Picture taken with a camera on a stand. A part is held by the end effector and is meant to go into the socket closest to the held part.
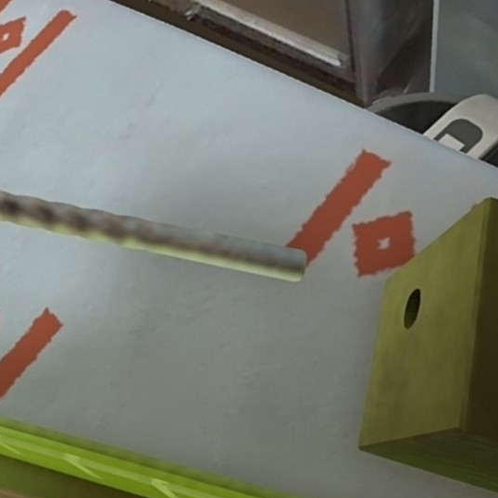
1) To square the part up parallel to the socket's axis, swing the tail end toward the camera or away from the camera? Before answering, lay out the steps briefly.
If it were straight, the part would be seen about 81° from end-on
It's seen about 84° from end-on
Its tail end leans 84 - 81 = 3° away from the camera, so its leading end points toward the camera
So: toward
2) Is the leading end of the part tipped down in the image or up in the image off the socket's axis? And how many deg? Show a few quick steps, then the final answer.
Leading end at (304, 267)
50 mm back along its center line: (36, 212)
If it were straight, that would be at (38, 190)
The difference has a component of 21.5 px down in the image
At about 5.4 px/mm, that's 21.5 / 5.4 = 4.0 mm
Its tail end leans asin(4.0 / 50) = 5° that way, so its leading end points up in the image
So: up, 5°
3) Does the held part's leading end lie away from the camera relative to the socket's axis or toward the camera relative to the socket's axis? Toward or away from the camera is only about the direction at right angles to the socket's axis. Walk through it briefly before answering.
Leading end at (304, 267), socket at (412, 308)
Gap along the axis ≈ 20.3 mm
Pushed straight in, it lands at (417, 299)
Its miss has a component of 2.8 px toward the camera
Scale that way ≈ 1.82 px/mm
Offset = 2.8 / 1.82 = 1.5 mm
So: toward
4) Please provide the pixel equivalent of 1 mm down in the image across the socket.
5.6
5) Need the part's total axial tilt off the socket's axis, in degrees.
5°
